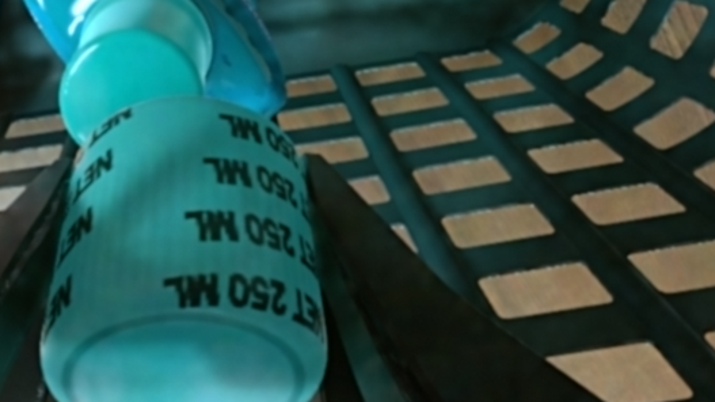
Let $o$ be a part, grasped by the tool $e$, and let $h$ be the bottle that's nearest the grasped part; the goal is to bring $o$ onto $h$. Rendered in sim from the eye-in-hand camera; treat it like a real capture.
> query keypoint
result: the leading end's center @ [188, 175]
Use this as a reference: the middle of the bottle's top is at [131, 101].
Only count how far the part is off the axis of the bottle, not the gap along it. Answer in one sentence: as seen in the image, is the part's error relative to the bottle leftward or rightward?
Its error is rightward.
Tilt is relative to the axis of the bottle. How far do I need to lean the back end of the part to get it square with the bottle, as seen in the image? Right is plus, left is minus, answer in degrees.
-3°
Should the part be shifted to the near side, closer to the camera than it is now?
Yes
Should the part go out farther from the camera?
No
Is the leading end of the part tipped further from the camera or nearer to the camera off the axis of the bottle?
Nearer
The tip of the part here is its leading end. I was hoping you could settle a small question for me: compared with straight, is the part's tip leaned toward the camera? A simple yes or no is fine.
Yes
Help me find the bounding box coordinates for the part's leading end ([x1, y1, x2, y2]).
[75, 89, 300, 247]
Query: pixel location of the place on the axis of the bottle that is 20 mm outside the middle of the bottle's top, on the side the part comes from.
[115, 160]
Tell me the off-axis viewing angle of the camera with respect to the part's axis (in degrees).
49 degrees
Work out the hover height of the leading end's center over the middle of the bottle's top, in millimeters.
13.1 mm
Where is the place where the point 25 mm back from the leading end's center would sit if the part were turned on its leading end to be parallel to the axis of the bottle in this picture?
[184, 294]
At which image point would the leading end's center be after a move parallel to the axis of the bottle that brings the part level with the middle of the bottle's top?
[190, 135]
